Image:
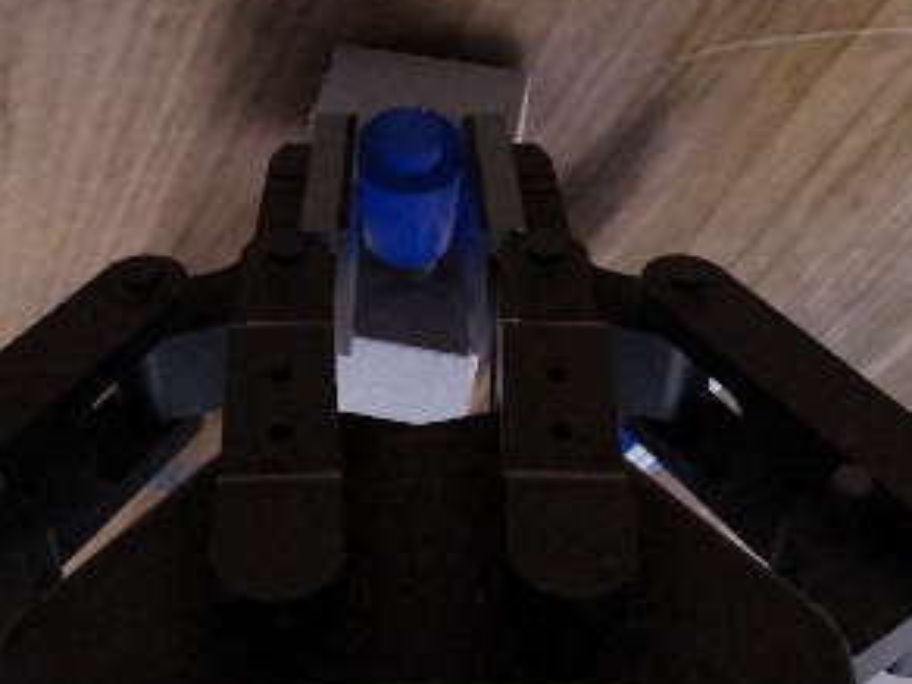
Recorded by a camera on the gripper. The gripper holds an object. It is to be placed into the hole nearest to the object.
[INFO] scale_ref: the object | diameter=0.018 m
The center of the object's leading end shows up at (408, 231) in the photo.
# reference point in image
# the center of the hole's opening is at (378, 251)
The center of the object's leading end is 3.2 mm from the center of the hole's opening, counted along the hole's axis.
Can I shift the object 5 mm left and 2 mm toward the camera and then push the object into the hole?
Not yet. Tilt the object's rear end 9 degrees away from the camera, pivoting on its leading end. Then make that move, and slide it straight in.
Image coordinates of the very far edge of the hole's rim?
(380, 210)
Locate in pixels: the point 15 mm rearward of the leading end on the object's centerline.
(409, 181)
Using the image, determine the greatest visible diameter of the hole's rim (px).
115 px
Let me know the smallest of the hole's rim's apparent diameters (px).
86 px
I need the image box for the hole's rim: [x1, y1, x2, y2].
[321, 210, 436, 296]
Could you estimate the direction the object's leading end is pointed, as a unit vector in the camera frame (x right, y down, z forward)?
[-0.01, 0.59, 0.81]
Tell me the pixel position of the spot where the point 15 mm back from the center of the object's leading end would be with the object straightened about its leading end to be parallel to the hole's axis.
(410, 170)
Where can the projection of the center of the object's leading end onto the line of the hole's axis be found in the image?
(379, 239)
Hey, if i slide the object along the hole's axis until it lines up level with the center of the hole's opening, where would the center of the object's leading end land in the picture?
(407, 244)
